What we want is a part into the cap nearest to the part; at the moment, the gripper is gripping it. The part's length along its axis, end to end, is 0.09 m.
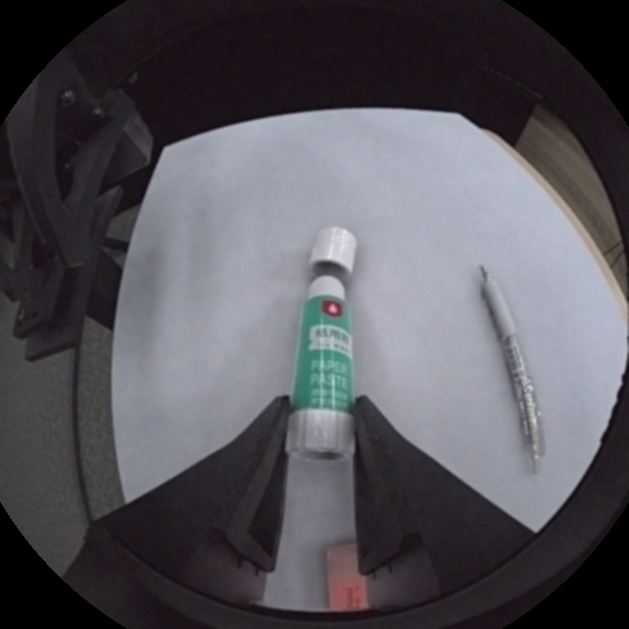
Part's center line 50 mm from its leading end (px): x=324, y=364
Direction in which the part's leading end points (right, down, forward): [0.06, -0.73, 0.68]

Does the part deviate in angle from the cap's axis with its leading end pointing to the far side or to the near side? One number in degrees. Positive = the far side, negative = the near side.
19.3

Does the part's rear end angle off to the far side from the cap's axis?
No
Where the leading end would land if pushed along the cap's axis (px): x=330, y=273
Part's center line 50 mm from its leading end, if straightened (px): x=307, y=374
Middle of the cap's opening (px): x=329, y=272
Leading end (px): x=326, y=287

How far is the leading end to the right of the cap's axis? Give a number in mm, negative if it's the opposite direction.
1

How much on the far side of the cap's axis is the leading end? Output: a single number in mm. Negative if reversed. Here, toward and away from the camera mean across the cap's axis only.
1
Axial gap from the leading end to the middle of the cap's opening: 10 mm
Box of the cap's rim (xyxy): [311, 261, 347, 282]

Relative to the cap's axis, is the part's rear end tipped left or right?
Right
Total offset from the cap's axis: 1 mm
